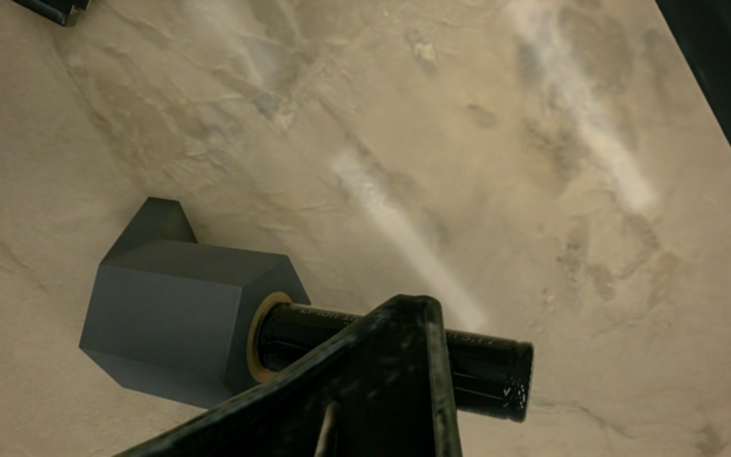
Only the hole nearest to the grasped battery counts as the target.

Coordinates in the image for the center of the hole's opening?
(273, 336)

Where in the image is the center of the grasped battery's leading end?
(271, 335)

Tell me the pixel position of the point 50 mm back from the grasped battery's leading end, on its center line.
(457, 371)

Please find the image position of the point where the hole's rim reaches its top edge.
(280, 300)

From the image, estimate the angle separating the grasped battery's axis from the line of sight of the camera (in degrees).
63.1°

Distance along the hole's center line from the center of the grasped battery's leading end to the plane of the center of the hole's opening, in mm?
2.8 mm

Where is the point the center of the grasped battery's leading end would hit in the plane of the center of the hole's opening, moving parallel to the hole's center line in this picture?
(261, 333)

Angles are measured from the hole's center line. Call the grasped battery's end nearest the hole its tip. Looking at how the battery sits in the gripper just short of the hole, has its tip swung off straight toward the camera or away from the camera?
Its tip has swung 3.0° toward the camera.

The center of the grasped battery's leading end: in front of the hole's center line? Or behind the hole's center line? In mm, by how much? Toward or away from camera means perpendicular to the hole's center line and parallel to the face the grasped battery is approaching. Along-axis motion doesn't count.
In front, 6.2 mm

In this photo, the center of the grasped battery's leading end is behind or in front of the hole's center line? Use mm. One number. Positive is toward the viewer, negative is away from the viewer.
6.2

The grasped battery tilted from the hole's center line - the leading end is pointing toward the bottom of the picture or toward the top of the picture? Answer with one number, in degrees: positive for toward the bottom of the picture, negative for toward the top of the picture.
-0.3

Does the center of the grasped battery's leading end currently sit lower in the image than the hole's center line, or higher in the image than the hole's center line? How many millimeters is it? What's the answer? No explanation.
Higher, 0.4 mm
